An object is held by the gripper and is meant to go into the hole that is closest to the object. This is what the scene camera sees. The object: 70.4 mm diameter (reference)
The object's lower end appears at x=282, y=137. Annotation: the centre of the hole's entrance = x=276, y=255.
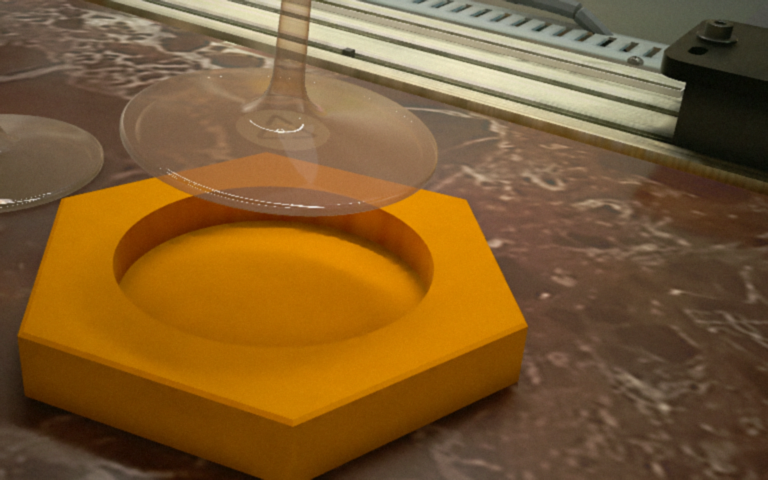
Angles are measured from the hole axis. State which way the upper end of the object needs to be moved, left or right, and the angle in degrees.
Left, 4 degrees
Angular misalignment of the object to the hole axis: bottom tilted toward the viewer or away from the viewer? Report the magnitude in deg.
3° away
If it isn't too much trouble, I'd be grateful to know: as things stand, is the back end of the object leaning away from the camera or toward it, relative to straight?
Toward
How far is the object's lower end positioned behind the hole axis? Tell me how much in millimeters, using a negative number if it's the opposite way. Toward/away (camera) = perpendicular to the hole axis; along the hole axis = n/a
3
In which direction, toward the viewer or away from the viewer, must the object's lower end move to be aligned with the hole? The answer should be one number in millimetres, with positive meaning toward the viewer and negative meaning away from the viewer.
3
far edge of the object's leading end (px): x=284, y=77
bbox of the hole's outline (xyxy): [113, 186, 433, 347]
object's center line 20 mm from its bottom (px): x=291, y=52
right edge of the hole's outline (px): x=432, y=259
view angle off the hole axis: 60°
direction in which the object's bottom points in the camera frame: [-0.15, 0.85, 0.51]
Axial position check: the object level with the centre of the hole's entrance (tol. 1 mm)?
no
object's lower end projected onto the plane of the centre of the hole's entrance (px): x=279, y=248
